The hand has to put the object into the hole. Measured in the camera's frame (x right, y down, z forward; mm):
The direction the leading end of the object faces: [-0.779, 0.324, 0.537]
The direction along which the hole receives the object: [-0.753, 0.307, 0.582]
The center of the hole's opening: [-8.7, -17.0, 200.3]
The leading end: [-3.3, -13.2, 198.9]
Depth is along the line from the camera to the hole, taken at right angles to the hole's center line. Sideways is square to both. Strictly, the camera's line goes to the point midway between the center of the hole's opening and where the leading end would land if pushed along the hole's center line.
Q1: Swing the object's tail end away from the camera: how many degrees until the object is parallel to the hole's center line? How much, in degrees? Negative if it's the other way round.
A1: -3
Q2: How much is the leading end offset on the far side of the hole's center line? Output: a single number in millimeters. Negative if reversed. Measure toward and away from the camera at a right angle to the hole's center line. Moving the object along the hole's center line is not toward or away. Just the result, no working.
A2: 0
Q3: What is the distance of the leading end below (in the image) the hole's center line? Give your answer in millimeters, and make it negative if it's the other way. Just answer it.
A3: +6
